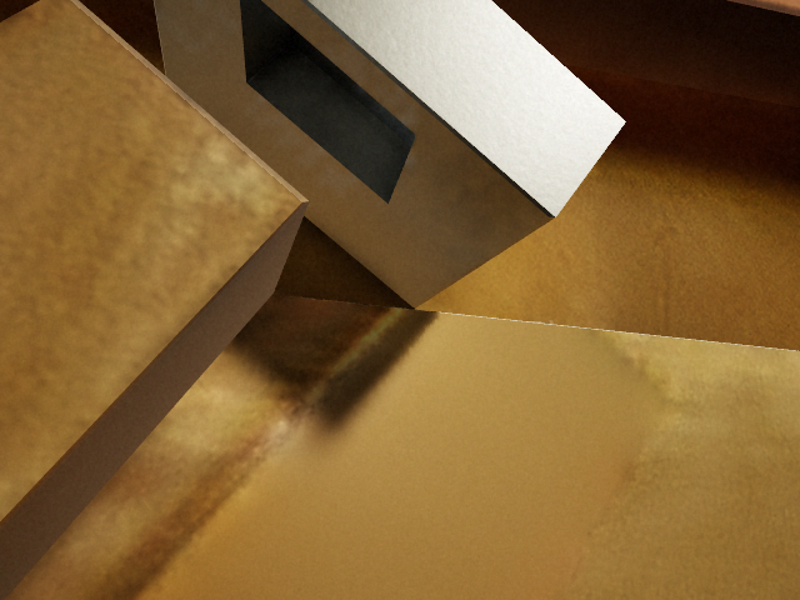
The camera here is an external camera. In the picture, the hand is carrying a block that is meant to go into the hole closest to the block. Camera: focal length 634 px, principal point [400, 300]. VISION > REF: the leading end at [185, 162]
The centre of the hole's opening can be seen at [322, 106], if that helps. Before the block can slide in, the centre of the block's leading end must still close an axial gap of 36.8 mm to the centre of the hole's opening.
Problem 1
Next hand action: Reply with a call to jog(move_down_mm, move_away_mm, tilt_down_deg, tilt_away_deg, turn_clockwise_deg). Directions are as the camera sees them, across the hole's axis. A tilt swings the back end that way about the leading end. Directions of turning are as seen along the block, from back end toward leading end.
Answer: jog(10.0, 24.5, 4, 13, -2)
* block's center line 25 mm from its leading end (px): [60, 263]
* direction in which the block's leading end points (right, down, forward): [0.51, -0.67, 0.53]
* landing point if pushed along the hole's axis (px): [330, 22]
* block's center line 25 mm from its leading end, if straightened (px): [66, 276]
